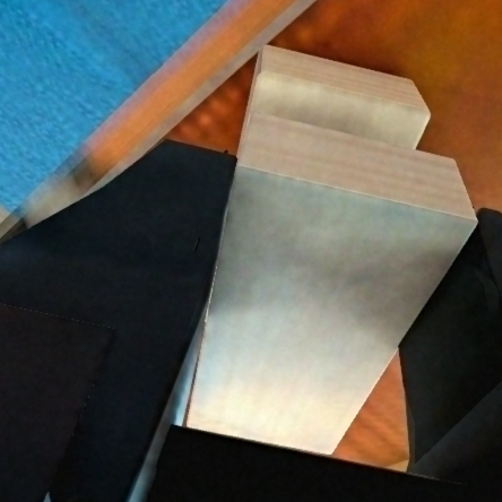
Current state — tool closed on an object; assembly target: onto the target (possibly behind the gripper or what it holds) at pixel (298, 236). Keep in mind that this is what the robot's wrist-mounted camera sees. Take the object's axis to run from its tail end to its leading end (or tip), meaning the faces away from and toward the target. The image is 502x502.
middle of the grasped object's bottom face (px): (300, 284)
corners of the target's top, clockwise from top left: (256, 69), (436, 111), (326, 345), (202, 324)
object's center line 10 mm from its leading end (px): (298, 327)
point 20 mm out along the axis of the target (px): (302, 310)
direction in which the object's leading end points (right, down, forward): [0.09, -0.65, 0.76]
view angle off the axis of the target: 38°
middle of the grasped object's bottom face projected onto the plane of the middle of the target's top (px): (298, 236)
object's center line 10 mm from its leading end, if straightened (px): (302, 327)
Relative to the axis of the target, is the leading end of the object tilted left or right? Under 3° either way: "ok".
right
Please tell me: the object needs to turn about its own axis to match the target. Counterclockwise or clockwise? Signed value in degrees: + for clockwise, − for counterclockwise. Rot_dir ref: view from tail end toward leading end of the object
1
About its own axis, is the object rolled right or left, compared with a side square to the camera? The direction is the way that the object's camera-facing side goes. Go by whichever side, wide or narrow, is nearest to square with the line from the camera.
right
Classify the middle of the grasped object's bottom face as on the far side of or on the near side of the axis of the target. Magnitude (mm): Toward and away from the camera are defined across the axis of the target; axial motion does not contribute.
0 mm
